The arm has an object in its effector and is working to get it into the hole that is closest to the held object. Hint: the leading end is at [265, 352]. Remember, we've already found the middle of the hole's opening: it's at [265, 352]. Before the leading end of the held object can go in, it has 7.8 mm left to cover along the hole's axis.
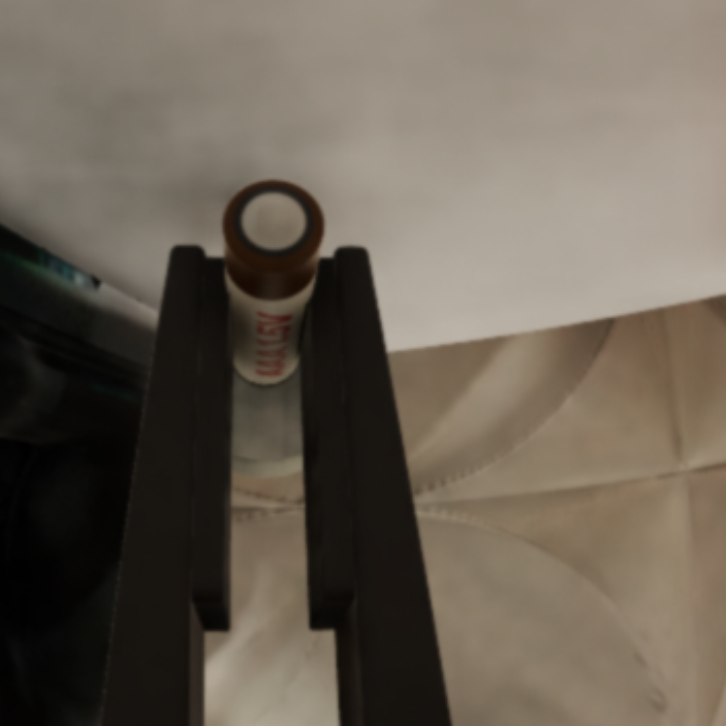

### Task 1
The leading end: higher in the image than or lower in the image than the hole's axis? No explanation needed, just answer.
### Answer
Lower
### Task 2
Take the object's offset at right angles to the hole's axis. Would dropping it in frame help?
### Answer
No
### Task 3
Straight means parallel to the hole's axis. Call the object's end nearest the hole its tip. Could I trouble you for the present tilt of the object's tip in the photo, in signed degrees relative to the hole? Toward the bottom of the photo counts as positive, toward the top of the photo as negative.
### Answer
+4°
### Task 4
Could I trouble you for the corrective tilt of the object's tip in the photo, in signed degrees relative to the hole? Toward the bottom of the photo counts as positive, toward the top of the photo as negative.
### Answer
-4°
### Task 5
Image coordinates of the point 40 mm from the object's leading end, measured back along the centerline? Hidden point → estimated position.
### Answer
[272, 234]
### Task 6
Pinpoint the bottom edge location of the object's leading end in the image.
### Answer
[264, 385]
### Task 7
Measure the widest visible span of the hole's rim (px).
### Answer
72 px
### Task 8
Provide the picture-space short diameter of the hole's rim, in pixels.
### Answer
68 px
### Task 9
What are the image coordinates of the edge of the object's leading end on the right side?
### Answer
[299, 353]
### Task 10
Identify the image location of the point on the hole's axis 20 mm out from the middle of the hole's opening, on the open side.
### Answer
[265, 319]
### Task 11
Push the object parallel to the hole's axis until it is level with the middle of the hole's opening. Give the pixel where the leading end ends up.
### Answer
[265, 363]
